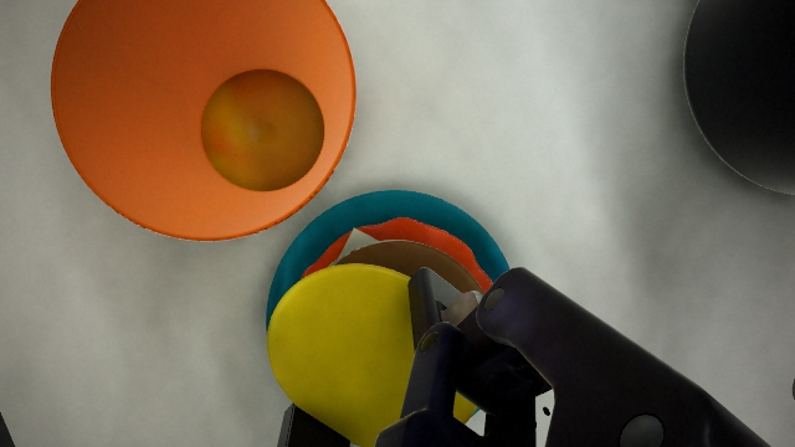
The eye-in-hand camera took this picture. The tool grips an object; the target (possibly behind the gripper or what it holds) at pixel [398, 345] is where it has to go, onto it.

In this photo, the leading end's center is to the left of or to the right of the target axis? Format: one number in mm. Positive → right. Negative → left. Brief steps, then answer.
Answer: Leading end at [375, 359], target at [398, 345]
Gap along the axis ≈ 16.4 mm
Pushed straight on, it lands at [374, 346]
Its miss has a component of 23.3 px left
Scale that way ≈ 3.02 px/mm
Offset = 23.3 / 3.02 = 7.7 mm
Answer: -7.7

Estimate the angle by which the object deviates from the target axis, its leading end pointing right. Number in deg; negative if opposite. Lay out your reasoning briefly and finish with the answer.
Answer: Leading end at [375, 359]
10 mm back along its center line: [375, 378]
If it were straight, that would be at [375, 369]
The difference has a component of 0.4 px right
At about 3.51 px/mm, that's 0.4 / 3.51 = 0.1 mm
Its rear end leans asin(0.1 / 10) = 1° that way, so its leading end points left
Answer: -1

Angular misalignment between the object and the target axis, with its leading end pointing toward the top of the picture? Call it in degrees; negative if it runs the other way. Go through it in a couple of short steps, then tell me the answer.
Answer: Leading end at [375, 359]
10 mm back along its center line: [375, 378]
If it were straight, that would be at [375, 369]
The difference has a component of 9.5 px toward the bottom of the picture
At about 3.47 px/mm, that's 9.5 / 3.47 = 2.7 mm
Its rear end leans asin(2.7 / 10) = 16° that way, so its leading end points toward the top of the picture
Answer: +16
